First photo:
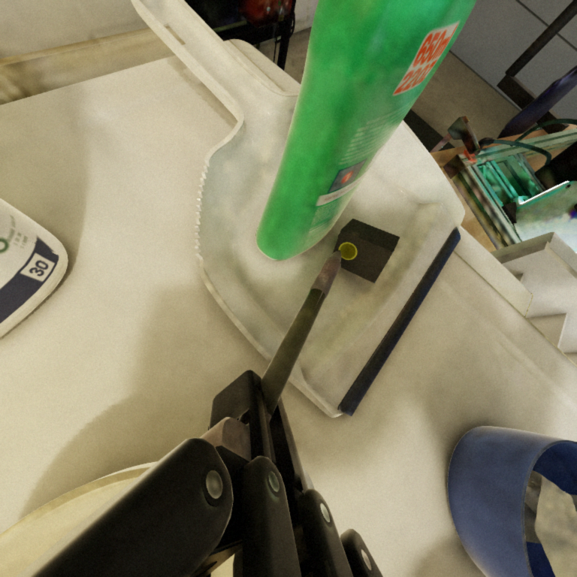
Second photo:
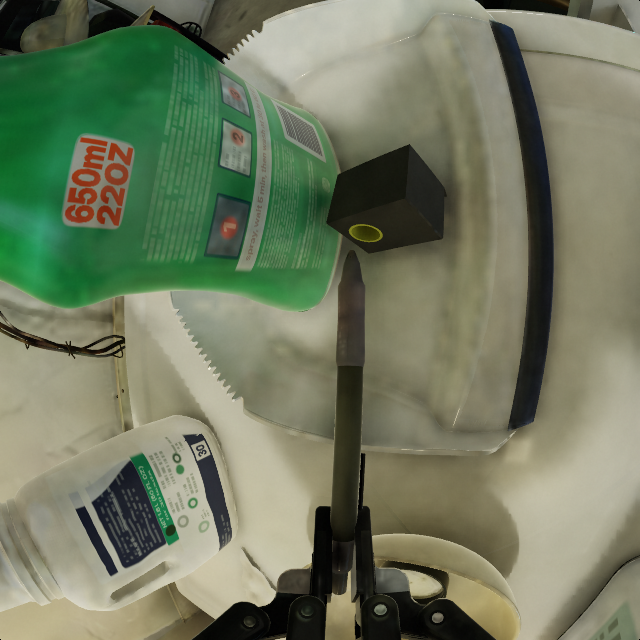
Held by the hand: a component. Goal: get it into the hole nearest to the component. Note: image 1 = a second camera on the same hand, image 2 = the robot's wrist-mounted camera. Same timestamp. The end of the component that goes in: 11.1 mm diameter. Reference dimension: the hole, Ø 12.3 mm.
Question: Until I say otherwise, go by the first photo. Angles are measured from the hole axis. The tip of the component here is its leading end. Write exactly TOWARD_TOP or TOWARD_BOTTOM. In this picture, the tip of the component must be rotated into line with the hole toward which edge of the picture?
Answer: TOWARD_BOTTOM
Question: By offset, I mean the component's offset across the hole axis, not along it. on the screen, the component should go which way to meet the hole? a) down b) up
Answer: a
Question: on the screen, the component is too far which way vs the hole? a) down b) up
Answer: b
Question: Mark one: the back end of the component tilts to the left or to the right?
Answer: right
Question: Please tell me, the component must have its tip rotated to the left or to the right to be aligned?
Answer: To the right.
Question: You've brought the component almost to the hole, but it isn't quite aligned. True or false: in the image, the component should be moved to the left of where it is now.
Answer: False
